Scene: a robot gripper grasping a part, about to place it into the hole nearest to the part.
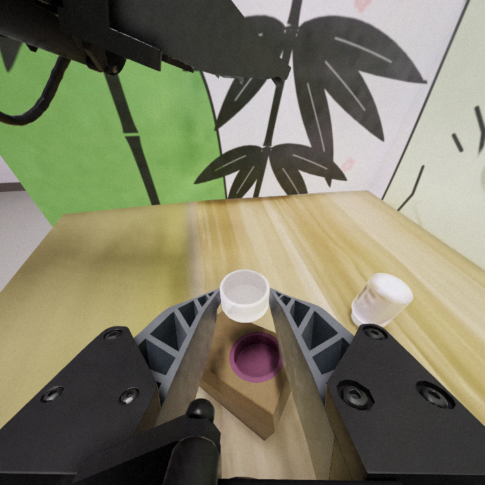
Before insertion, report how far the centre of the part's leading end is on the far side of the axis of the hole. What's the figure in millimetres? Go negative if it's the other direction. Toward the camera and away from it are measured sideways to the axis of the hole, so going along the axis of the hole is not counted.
4
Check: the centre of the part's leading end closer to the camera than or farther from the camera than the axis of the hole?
Farther
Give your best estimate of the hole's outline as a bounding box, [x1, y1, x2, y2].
[233, 335, 279, 377]
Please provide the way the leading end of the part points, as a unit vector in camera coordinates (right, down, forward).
[0.02, 0.81, 0.58]
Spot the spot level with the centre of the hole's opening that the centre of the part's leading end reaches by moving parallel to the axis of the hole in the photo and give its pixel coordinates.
(251, 349)
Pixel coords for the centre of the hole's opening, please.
(256, 353)
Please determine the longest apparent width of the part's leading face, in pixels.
47 px
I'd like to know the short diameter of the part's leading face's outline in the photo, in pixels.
39 px
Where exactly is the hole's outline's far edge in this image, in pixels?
(253, 335)
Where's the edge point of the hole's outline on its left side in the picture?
(233, 357)
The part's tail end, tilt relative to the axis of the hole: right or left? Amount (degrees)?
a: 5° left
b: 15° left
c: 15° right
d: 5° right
d
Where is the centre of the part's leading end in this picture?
(244, 302)
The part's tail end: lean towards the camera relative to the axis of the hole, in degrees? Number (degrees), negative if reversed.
13
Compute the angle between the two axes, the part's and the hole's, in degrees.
14°
